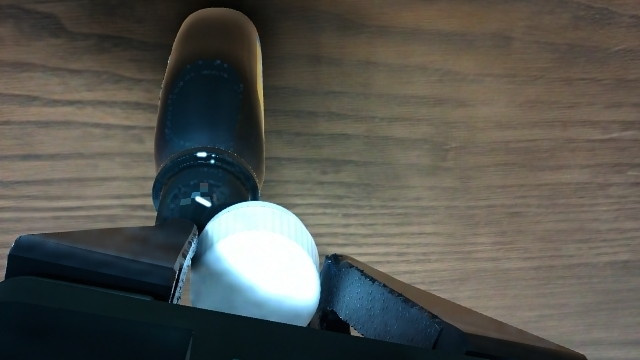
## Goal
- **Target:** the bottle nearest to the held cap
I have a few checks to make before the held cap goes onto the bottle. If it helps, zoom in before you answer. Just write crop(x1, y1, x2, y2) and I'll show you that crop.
crop(100, 20, 440, 360)
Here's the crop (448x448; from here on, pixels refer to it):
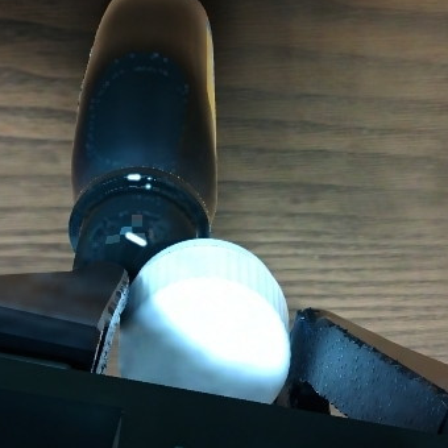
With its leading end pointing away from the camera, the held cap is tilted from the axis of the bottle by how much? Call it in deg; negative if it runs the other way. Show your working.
Leading end at [204, 308]
20 mm back along its center line: [205, 358]
If it were straight, that would be at [204, 382]
The difference has a component of 21.4 px closer to the camera
At about 4.4 px/mm, that's 21.4 / 4.4 = 4.9 mm
Its tail end leans asin(4.9 / 20) = 14° that way, so its leading end points farther from the camera
Answer: 14
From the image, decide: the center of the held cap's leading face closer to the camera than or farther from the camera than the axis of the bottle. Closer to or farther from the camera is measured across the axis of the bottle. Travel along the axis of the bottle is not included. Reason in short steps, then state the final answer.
Leading end at [204, 308], bottle at [134, 277]
Gap along the axis ≈ 7.9 mm
Pushed straight on, it lands at [204, 283]
Its miss has a component of 2.7 px farther from the camera
Scale that way ≈ 4.08 px/mm
Offset = 2.7 / 4.08 = 0.7 mm
Answer: farther
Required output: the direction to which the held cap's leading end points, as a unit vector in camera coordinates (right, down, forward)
[-0.09, -0.32, 0.94]
